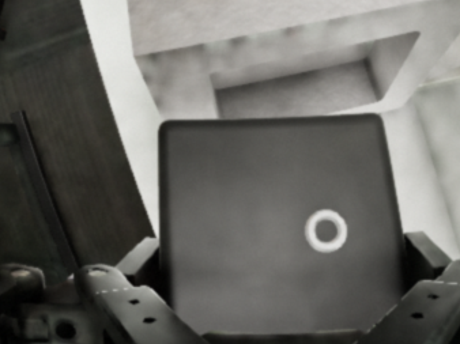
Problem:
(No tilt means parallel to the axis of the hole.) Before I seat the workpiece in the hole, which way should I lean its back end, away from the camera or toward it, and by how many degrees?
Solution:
Away from the camera, by 4.3 degrees.
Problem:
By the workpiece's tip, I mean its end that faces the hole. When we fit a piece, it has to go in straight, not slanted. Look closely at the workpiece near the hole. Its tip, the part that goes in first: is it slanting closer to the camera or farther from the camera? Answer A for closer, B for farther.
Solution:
B
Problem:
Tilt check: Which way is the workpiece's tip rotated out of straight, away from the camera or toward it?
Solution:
The tip is rotated 4.3° away from the camera.
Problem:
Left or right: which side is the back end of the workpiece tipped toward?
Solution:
Left
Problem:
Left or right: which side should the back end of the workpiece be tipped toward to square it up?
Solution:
Right
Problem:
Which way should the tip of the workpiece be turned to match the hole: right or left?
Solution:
Left
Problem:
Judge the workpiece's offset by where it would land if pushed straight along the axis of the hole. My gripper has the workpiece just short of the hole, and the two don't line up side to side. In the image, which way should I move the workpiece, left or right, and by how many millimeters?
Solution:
Right, 23.2 mm
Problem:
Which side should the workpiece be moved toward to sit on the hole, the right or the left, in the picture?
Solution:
right
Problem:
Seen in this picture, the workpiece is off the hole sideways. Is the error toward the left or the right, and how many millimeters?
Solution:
Toward the left, 23.2 mm
